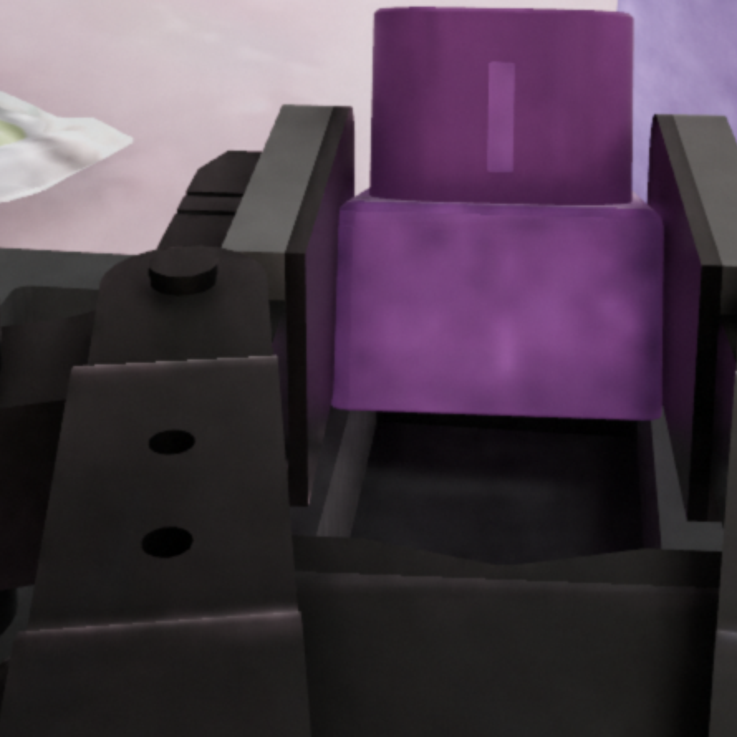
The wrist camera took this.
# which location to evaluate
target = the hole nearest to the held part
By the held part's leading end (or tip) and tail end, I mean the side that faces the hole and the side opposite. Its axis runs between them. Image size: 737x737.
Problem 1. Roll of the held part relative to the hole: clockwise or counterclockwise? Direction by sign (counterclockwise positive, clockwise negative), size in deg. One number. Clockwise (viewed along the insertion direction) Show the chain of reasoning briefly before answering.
Across its leading end, its midline runs from (363, 353) to (638, 362)
Matched to the hole, that would run from (363, 353) to (638, 363)
So it's rolled about 1° counterclockwise
Answer: +1
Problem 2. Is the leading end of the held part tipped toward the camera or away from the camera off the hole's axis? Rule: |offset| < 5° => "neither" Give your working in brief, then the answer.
If it were straight, the held part would be seen about 62° from end-on
It's seen about 81° from end-on
Its tail end leans 81 - 62 = 19° away from the camera, so its leading end points toward the camera
Answer: Toward
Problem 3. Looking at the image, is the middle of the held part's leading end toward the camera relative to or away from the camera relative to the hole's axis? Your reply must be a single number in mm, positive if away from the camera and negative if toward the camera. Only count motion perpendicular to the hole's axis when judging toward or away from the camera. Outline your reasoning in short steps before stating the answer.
Leading end at (500, 358), hole at (496, 451)
Gap along the axis ≈ 10.9 mm
Pushed straight in, it lands at (497, 447)
Its miss has a component of 3.2 px away from the camera
Scale that way ≈ 4.86 px/mm
Offset = 3.2 / 4.86 = 0.7 mm
Answer: +0.7
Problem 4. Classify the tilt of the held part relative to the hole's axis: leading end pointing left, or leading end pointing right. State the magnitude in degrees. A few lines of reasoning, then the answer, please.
Leading end at (500, 358)
30 mm back along its center line: (504, 81)
If it were straight, that would be at (507, 96)
The difference has a component of 3.3 px left
At about 9.34 px/mm, that's 3.3 / 9.34 = 0.4 mm
Its tail end leans asin(0.4 / 30) = 1° that way, so its leading end points right
Answer: Right, 1°
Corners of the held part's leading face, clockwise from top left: (387, 314), (621, 321), (663, 421), (328, 410)
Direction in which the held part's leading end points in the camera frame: [-0.02, 1.00, -0.08]
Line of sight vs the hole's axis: 59°
